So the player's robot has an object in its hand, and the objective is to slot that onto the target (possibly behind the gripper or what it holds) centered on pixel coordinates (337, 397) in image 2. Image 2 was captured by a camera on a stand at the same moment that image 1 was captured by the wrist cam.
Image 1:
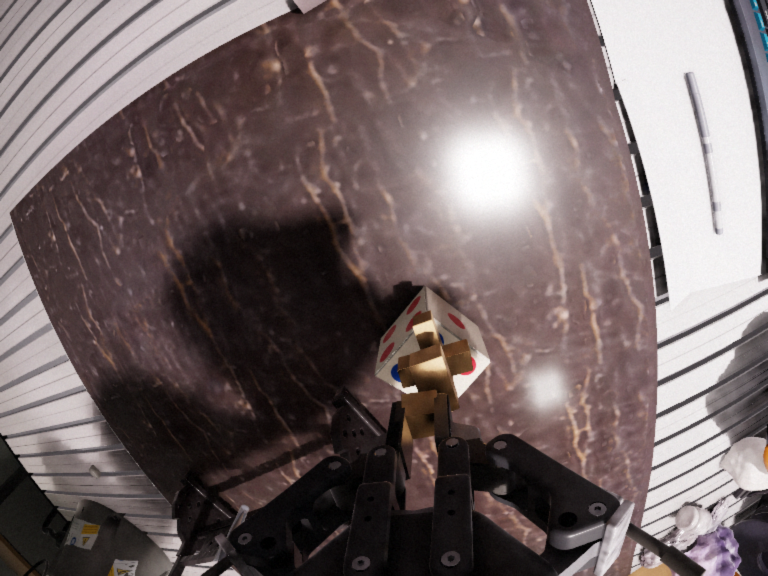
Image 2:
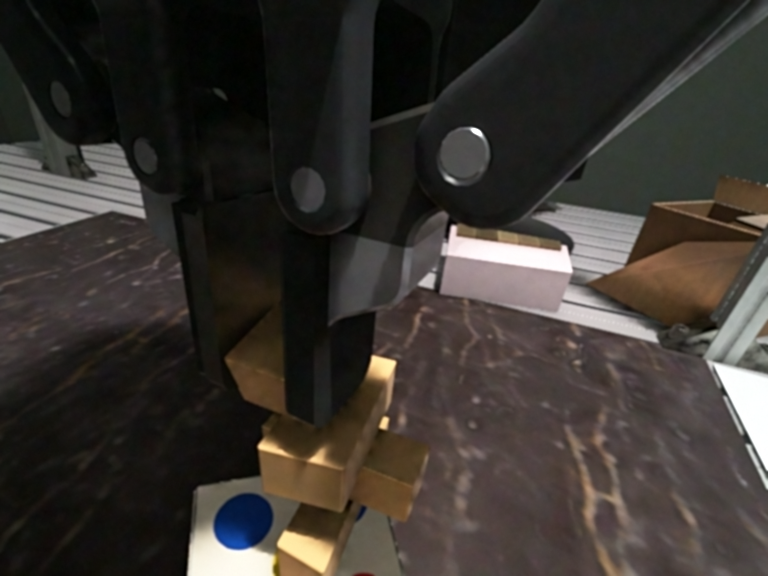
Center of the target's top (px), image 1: [435, 390]
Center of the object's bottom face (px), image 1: [422, 403]
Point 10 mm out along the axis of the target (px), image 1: [436, 401]
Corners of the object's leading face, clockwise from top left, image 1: [401, 394], [435, 387], [443, 411], [411, 417]
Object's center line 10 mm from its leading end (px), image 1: [423, 418]
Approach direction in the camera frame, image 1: [0.07, -0.32, 0.94]
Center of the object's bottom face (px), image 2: [303, 375]
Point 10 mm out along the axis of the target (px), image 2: [338, 364]
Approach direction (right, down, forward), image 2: [-0.09, 0.87, 0.49]
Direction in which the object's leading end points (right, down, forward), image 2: [0.04, 0.74, 0.67]
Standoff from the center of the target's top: 6 mm
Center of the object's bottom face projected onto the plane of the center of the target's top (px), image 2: [304, 393]
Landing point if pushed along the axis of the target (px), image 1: [422, 396]
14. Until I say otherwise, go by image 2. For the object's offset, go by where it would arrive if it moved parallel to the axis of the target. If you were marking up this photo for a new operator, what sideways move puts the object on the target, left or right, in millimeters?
Right, 8 mm
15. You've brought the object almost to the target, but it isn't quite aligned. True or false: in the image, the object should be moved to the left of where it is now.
False
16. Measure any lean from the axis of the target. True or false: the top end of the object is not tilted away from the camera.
True
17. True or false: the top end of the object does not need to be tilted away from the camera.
False
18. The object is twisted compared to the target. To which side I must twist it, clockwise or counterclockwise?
Counterclockwise
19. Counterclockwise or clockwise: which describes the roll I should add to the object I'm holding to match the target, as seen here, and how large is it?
Counterclockwise, 4°.
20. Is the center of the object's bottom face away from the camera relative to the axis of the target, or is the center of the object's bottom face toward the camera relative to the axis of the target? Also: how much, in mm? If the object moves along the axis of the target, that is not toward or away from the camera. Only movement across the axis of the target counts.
Away, 2 mm
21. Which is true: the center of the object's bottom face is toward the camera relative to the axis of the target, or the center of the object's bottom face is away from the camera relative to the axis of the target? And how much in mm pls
Away, 2 mm
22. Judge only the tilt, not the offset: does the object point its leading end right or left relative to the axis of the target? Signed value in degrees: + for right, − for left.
+9
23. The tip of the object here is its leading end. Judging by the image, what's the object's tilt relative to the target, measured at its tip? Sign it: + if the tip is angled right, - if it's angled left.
9°
